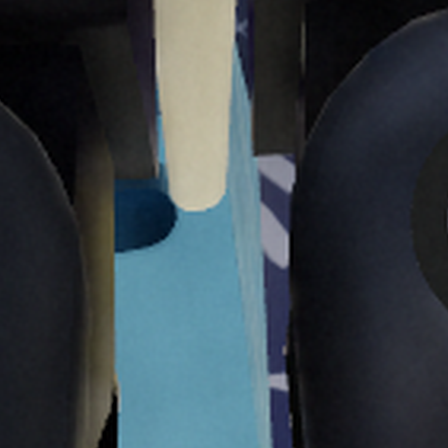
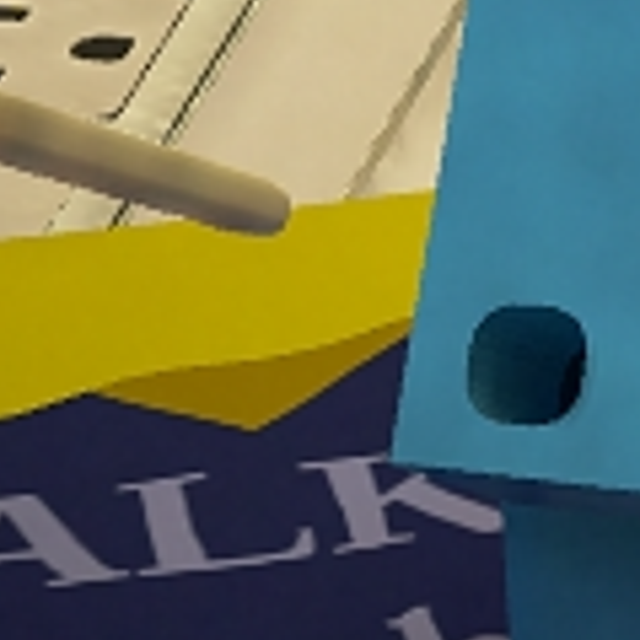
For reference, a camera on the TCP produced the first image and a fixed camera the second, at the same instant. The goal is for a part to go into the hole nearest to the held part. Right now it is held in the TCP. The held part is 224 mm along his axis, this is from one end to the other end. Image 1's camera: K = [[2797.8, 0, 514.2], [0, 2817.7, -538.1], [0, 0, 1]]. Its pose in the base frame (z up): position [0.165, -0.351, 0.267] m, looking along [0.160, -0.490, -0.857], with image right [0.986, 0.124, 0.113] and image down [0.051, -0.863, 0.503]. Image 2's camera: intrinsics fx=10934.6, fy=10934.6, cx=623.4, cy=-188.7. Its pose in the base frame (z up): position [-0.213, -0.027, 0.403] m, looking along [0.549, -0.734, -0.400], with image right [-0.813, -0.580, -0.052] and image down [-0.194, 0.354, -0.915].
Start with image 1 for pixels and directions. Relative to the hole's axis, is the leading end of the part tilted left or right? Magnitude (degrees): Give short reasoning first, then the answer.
Leading end at (197, 191)
30 mm back along its center line: (194, 90)
If it were straight, that would be at (192, 103)
The difference has a component of 1.3 px right
At about 14.66 px/mm, that's 1.3 / 14.66 = 0.1 mm
Its tail end leans asin(0.1 / 30) = 0° that way
Answer: 0°

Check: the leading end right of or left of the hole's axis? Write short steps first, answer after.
Leading end at (197, 191), hole at (127, 204)
Gap along the axis ≈ 26.1 mm
Pushed straight in, it lands at (201, 251)
Its miss has a component of 76.6 px right
Scale that way ≈ 11.6 px/mm
Offset = 76.6 / 11.6 = 6.6 mm
Answer: Right

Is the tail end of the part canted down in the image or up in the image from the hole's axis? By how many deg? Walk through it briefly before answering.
Leading end at (197, 191)
30 mm back along its center line: (194, 90)
If it were straight, that would be at (192, 103)
The difference has a component of 13.4 px up in the image
At about 14.68 px/mm, that's 13.4 / 14.68 = 0.9 mm
Its tail end leans asin(0.9 / 30) = 2° that way, so its leading end points down in the image
Answer: Up, 2°

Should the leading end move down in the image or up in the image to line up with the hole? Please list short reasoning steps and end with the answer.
Leading end at (197, 191), hole at (127, 204)
Gap along the axis ≈ 26.1 mm
Pushed straight in, it lands at (201, 251)
Its miss has a component of 45.8 px down in the image
Scale that way ≈ 11.85 px/mm
Offset = 45.8 / 11.85 = 3.9 mm
Answer: Up
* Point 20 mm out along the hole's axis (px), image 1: (118, 156)
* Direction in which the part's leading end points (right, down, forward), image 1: [-0.09, 0.46, 0.88]
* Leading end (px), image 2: (269, 211)
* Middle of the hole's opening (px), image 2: (526, 365)
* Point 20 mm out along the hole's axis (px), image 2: (382, 312)
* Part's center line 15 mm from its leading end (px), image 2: (152, 175)
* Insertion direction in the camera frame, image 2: [0.44, 0.21, 0.87]
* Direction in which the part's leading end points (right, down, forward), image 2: [0.46, 0.18, 0.87]
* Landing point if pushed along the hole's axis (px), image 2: (459, 282)

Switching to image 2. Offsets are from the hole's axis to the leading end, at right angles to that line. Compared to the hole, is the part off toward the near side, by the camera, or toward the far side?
Toward the far side, 6.8 mm.

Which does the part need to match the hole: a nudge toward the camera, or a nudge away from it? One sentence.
It needs a nudge toward the camera.

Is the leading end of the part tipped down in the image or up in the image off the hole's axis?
Up

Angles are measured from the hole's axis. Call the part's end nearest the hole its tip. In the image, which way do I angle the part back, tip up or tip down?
Tip down
